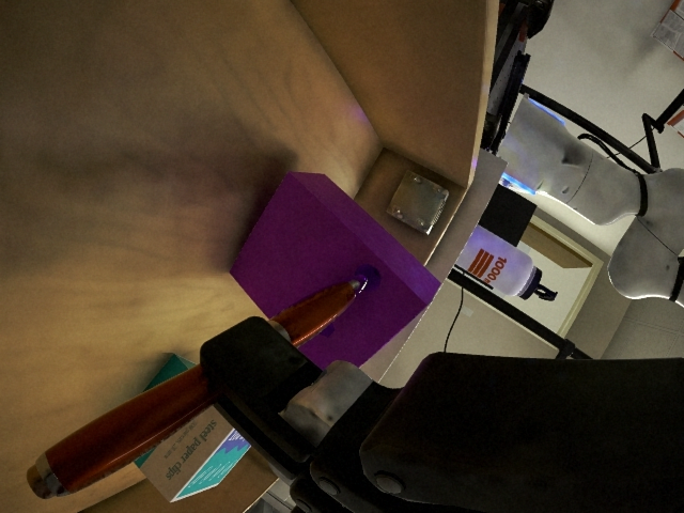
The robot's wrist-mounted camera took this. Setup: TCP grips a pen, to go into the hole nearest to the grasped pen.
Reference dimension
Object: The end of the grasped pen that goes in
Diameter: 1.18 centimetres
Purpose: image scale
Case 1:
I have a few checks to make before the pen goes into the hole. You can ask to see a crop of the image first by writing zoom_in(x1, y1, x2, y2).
zoom_in(280, 220, 390, 330)
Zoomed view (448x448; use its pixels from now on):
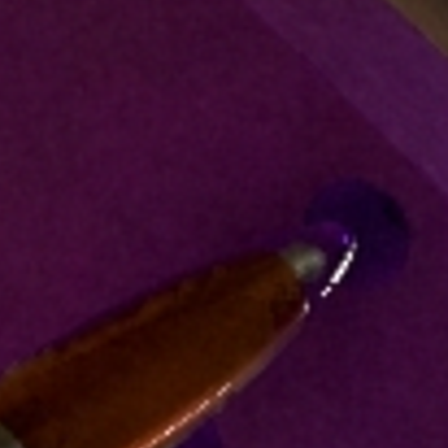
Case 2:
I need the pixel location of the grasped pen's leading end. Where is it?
(342, 239)
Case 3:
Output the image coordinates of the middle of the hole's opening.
(355, 235)
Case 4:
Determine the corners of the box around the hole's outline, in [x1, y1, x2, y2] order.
[302, 178, 409, 291]
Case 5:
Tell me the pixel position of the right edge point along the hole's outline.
(410, 242)
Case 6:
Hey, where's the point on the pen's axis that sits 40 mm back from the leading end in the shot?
(98, 401)
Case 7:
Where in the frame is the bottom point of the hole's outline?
(354, 291)
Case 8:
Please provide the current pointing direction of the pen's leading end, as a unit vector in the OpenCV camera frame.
[0.55, -0.28, 0.78]
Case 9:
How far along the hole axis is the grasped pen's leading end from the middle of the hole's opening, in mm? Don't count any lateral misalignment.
2.1 mm
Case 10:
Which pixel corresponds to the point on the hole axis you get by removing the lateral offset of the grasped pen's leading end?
(347, 240)
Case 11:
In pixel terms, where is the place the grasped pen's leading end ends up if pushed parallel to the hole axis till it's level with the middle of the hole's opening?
(349, 235)
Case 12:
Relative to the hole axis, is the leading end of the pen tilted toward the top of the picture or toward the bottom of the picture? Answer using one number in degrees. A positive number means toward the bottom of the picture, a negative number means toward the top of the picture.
-7
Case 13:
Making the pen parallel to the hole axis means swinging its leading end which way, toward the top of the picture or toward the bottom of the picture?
Down
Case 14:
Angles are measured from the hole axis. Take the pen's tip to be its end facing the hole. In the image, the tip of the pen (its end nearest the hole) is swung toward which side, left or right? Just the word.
right
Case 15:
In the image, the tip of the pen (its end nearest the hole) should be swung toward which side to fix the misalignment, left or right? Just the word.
left
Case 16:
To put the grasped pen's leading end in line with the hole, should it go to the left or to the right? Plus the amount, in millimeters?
Right, 0.7 mm
